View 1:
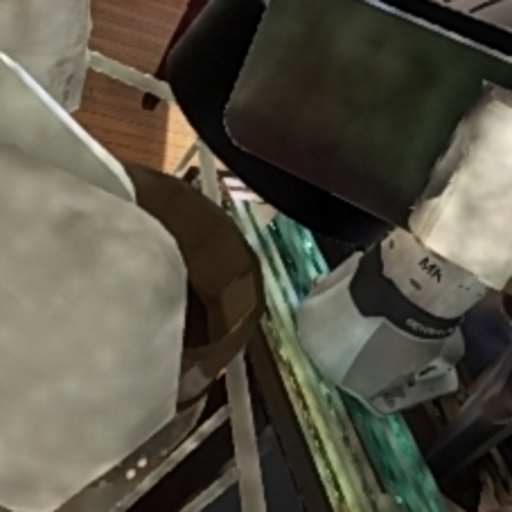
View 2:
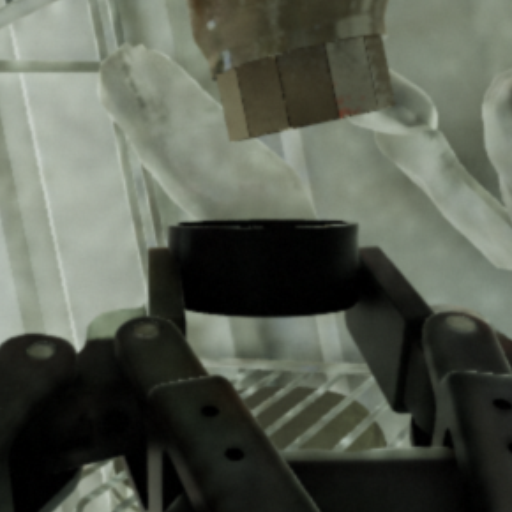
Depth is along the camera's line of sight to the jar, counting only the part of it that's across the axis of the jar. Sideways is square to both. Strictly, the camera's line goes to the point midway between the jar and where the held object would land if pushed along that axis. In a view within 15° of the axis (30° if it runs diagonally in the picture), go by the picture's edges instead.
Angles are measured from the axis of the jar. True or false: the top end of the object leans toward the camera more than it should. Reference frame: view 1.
False
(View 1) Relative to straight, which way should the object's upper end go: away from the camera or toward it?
Its upper end should go toward the camera.
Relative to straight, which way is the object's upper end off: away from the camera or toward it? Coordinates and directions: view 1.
Its upper end is off away from the camera.
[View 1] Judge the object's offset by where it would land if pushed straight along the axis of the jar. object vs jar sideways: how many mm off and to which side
3.9 mm, right
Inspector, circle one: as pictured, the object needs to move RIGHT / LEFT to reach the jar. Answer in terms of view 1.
Left
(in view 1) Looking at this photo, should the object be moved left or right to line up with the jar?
It should be moved left.
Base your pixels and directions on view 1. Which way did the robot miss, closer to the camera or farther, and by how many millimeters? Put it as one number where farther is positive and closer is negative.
+15.8 mm
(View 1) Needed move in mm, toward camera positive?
15.8 mm
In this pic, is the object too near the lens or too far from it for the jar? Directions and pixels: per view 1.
Too far
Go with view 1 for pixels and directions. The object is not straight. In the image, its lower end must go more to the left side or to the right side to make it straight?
right
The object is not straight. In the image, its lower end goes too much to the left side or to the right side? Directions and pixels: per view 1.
left
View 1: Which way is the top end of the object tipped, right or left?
It's tipped right.
